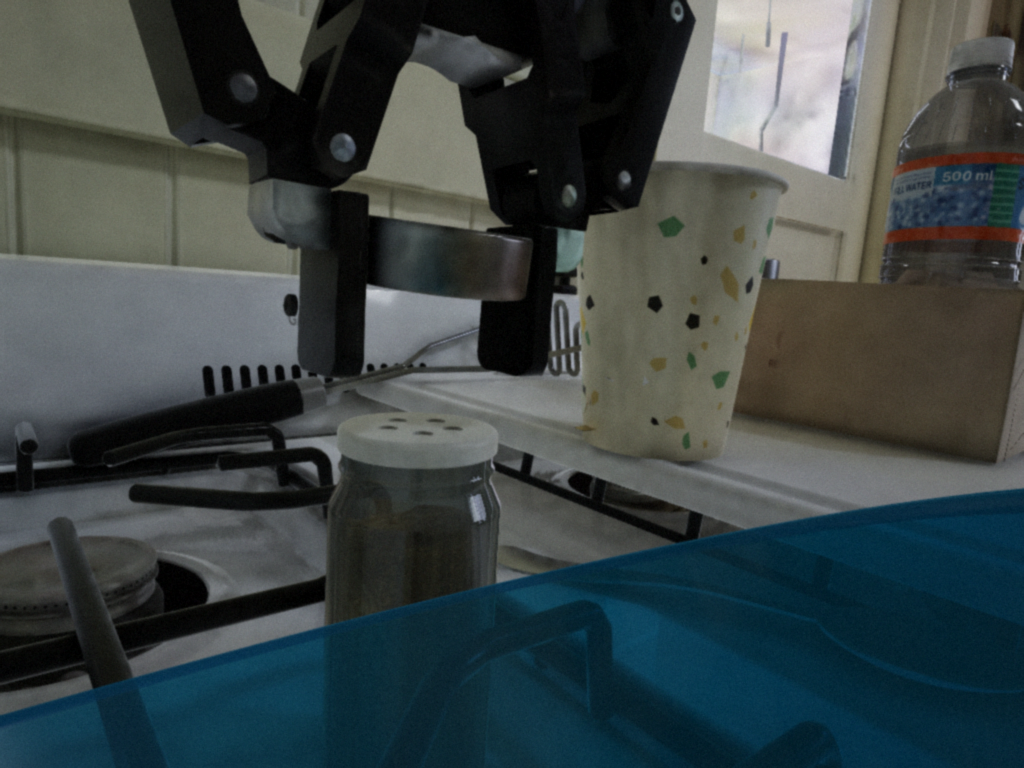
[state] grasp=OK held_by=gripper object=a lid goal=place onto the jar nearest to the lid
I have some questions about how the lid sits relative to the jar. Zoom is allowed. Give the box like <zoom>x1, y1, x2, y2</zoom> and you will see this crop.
<zoom>220, 170, 590, 540</zoom>
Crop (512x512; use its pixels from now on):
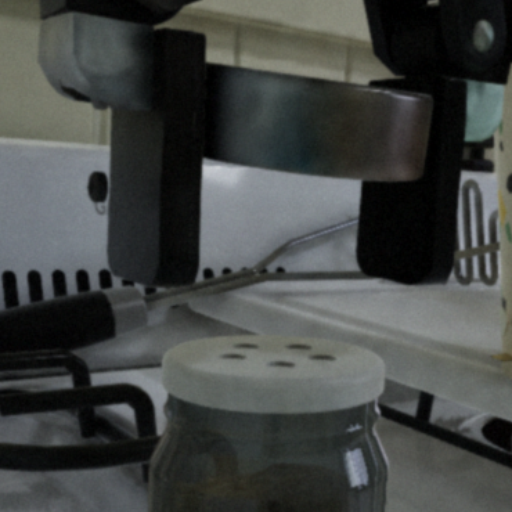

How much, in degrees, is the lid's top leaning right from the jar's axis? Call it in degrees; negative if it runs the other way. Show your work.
Lower end at [295, 160]
10 mm back along its center line: [301, 100]
If it were straight, that would be at [297, 100]
The difference has a component of 3.9 px right
At about 6.01 px/mm, that's 3.9 / 6.01 = 0.6 mm
Its top leans asin(0.6 / 10) = 3° that way, so its lower end points left
=> 3

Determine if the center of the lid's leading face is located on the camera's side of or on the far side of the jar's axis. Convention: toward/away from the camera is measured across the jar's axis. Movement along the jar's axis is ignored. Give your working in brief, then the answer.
Lower end at [295, 160], jar at [275, 354]
Gap along the axis ≈ 34.4 mm
Pushed straight on, it lands at [285, 359]
Its miss has a component of 4.9 px towards the camera
Scale that way ≈ 1.18 px/mm
Offset = 4.9 / 1.18 = 4.2 mm
=> camera's side

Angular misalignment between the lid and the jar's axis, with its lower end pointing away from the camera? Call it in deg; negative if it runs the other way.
6

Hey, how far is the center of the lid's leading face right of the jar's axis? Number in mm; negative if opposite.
1.7

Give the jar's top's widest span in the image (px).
220

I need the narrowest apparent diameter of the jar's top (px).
45

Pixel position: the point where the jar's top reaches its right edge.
[385, 358]

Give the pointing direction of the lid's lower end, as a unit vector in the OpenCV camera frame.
[-0.14, 0.97, 0.22]
